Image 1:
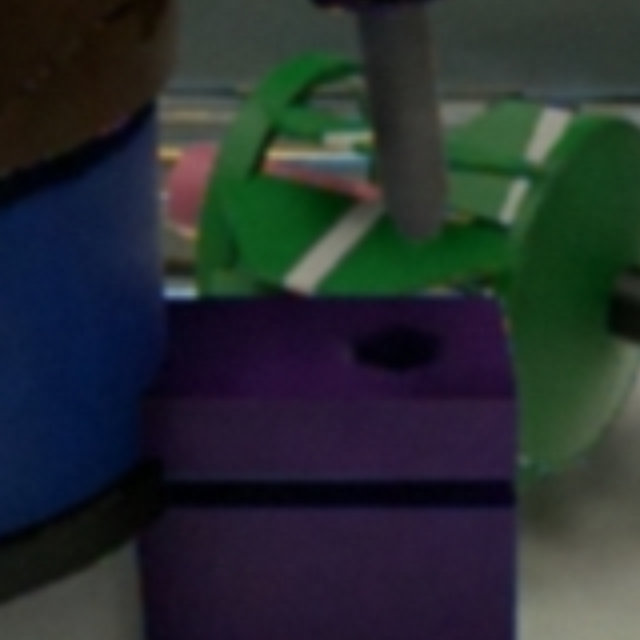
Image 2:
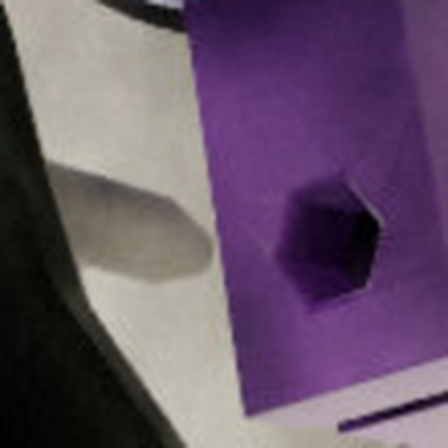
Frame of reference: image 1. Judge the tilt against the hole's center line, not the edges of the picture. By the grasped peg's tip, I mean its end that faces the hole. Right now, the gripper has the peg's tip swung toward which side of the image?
Right
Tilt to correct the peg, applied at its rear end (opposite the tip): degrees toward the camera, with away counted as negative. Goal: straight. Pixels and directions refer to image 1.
-6°
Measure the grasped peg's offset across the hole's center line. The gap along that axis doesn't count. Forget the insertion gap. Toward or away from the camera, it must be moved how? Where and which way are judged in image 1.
Away from the camera
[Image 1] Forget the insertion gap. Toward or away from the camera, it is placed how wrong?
Too much toward the camera
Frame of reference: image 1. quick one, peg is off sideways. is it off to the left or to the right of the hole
to the right
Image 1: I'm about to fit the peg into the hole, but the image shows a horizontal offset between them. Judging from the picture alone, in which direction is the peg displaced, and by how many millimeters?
Right, 2.2 mm.
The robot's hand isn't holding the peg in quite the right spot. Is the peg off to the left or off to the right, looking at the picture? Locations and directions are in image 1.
It's off to the right.
